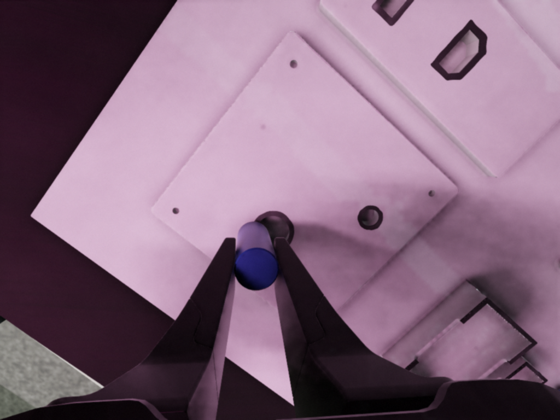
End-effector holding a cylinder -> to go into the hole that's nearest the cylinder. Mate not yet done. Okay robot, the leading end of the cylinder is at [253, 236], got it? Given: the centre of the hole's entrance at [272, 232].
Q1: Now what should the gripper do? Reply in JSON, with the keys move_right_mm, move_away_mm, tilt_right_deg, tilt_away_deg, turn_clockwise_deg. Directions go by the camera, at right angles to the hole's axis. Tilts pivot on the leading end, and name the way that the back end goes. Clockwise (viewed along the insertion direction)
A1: {"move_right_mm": 9.3, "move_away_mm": -4.0, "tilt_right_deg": -6, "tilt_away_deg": 7, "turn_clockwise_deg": 0}
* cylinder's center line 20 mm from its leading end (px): [254, 247]
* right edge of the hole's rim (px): [289, 235]
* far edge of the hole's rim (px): [269, 247]
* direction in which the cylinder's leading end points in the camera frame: [-0.10, -0.15, 0.98]
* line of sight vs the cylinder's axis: 13 degrees
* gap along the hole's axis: 2 mm
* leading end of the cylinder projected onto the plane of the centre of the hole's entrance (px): [253, 235]
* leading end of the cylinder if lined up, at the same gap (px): [272, 233]
